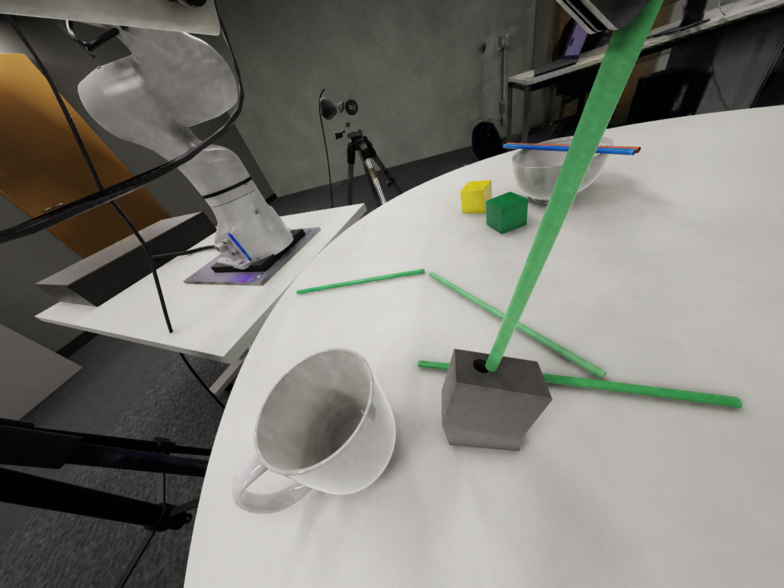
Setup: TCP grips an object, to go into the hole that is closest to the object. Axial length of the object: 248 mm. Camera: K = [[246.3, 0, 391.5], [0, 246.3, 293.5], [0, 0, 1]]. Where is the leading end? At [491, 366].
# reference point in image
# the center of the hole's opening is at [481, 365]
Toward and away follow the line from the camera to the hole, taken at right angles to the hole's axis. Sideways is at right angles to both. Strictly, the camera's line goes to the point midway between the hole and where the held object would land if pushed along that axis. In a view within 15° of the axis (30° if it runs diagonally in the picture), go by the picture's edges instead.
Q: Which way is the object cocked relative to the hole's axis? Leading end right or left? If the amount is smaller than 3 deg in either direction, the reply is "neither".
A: neither

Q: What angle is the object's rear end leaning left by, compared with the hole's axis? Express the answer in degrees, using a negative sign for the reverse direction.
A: +1

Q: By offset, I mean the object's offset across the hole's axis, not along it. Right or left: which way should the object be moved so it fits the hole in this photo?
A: left

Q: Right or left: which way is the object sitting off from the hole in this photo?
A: right

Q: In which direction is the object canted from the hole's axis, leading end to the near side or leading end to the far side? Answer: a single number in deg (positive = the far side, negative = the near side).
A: +8

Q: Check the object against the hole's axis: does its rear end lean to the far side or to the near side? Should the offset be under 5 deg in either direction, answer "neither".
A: near side

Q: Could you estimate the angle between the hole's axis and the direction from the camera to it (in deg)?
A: 43

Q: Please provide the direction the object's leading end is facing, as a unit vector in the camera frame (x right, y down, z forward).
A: [0.05, 0.74, 0.67]

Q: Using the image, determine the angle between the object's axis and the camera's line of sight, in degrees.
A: 36

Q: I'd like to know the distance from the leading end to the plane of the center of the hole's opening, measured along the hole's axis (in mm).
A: 1.5

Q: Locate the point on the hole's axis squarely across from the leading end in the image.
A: [482, 364]

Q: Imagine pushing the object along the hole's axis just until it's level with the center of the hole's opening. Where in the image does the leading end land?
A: [490, 368]

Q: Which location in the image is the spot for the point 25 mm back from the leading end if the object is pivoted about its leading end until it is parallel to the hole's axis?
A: [502, 341]
